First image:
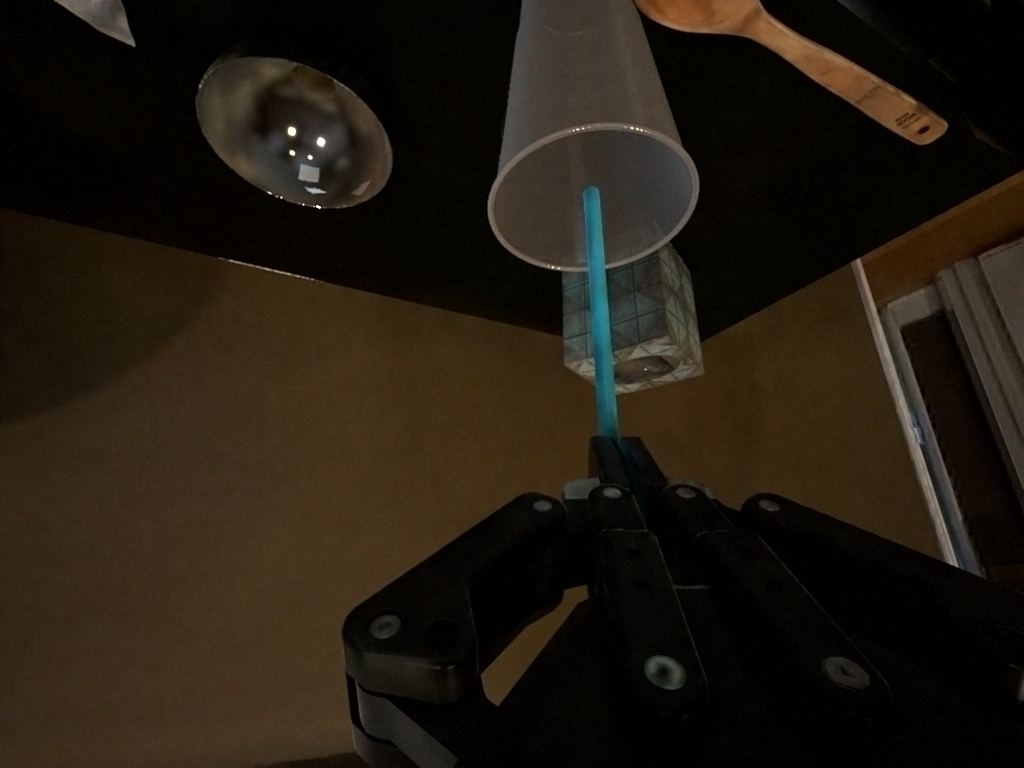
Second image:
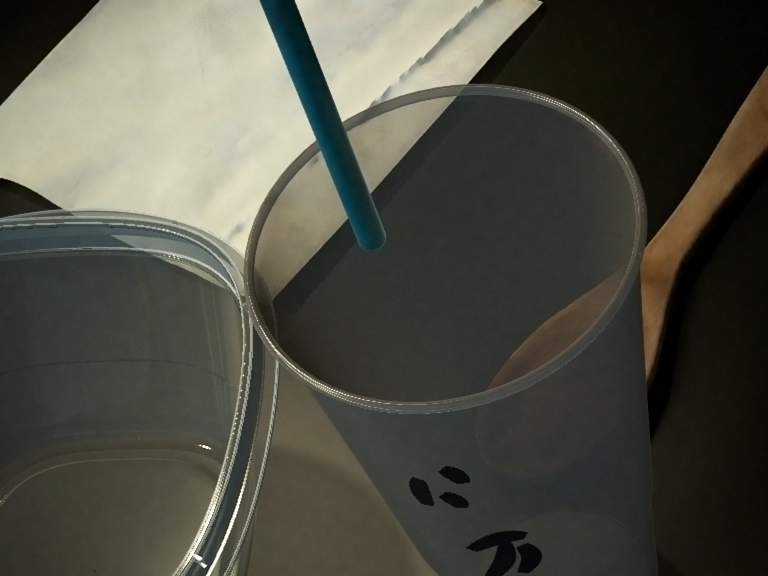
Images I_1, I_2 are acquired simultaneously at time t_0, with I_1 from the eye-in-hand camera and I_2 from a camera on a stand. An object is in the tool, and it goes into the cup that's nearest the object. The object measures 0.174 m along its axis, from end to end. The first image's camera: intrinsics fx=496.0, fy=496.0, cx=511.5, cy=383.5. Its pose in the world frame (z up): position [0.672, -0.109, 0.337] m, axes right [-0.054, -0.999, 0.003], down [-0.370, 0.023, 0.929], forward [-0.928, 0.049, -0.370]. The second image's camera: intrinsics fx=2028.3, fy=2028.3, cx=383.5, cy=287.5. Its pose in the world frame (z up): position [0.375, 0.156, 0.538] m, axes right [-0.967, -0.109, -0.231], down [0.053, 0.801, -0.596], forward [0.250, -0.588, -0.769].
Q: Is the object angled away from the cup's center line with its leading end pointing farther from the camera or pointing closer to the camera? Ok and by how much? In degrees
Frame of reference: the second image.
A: 0.2° farther
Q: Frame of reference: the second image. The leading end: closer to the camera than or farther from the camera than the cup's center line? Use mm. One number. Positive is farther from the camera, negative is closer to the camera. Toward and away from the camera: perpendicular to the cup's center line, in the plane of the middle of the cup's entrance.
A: 4.5
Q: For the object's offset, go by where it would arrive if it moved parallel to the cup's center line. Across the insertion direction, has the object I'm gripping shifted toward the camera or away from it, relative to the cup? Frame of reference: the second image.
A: It has shifted away from the camera.
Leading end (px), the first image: (590, 191)
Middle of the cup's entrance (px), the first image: (590, 212)
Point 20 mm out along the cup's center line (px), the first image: (593, 247)
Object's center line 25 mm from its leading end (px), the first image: (594, 236)
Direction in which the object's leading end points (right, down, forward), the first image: [0.00, -0.93, 0.38]
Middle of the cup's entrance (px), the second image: (440, 236)
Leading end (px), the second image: (373, 241)
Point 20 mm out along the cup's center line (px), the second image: (421, 182)
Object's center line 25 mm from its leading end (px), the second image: (346, 174)
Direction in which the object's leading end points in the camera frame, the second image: [0.24, 0.59, 0.77]
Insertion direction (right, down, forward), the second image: [0.23, 0.60, 0.77]
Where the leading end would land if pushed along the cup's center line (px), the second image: (374, 245)
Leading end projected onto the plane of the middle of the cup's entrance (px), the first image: (590, 188)
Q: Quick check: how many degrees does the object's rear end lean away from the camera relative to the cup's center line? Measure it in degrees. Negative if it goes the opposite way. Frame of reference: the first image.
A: -0.4
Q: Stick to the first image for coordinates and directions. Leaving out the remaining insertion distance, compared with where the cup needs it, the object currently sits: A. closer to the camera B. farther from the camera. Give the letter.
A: A
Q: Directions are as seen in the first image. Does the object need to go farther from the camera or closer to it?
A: Farther from the camera, by 15.9 mm.
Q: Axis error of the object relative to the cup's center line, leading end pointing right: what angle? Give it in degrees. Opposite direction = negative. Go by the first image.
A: 0.3
